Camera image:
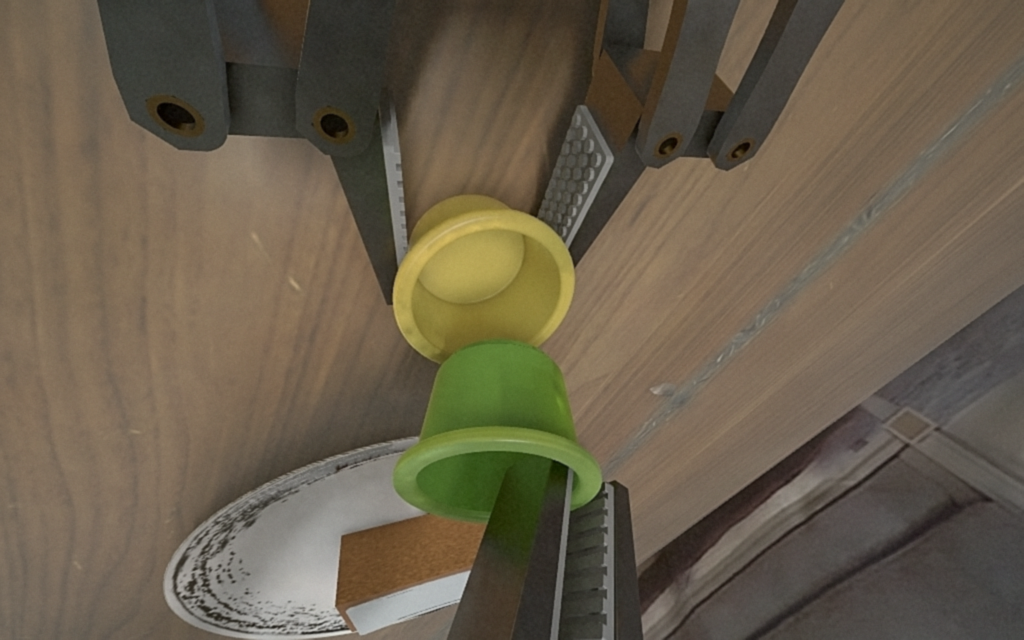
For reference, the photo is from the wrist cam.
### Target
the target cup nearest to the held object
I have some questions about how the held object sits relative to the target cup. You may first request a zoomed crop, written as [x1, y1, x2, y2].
[320, 160, 730, 570]
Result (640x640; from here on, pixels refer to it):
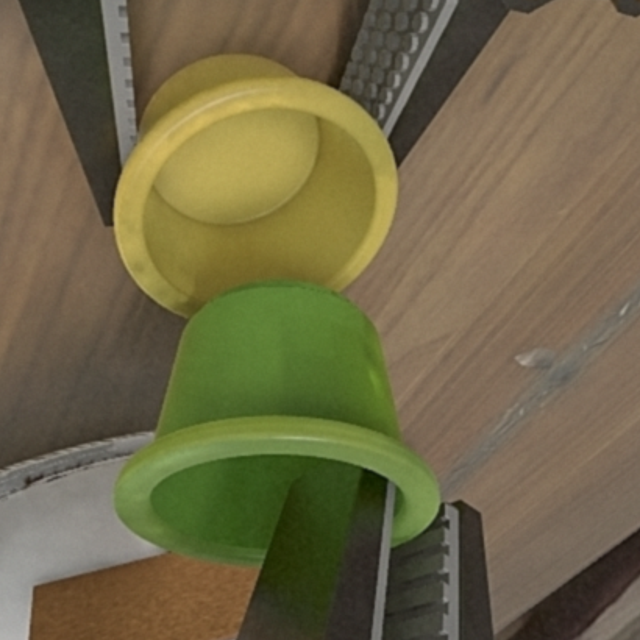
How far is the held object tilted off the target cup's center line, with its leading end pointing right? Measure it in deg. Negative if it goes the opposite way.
17
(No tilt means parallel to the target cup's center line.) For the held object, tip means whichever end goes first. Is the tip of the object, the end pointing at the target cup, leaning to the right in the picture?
Yes
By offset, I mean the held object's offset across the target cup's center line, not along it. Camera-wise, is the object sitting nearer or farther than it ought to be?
farther
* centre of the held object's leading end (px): [281, 340]
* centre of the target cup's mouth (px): [267, 224]
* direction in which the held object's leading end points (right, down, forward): [-0.01, -0.68, 0.73]
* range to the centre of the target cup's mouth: 10.2 cm
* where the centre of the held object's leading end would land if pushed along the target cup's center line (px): [270, 311]
